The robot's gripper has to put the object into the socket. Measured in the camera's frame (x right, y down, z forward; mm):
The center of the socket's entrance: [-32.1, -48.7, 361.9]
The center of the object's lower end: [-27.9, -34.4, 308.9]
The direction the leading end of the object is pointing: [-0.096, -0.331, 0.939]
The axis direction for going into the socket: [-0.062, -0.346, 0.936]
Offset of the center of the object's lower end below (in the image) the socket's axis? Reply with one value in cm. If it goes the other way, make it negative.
-0.49

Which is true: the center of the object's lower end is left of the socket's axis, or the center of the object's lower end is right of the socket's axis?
right

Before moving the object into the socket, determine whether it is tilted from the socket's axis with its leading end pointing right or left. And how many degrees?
left, 2°

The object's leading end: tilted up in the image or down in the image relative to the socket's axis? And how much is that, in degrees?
down, 1°
